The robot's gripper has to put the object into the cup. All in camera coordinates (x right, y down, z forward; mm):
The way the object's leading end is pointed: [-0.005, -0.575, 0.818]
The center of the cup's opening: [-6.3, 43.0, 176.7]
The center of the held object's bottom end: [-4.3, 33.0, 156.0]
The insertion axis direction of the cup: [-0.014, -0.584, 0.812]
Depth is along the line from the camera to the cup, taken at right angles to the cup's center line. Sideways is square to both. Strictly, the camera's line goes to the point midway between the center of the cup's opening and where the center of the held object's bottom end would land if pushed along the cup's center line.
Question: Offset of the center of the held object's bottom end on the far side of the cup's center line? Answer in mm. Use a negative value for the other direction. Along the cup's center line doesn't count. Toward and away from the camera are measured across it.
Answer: -20.2
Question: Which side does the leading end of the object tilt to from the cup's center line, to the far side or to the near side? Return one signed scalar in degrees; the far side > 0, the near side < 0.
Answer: 0.6
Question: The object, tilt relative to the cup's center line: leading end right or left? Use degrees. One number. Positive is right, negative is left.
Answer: 0.5
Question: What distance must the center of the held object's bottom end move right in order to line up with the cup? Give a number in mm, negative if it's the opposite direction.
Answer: -1.3
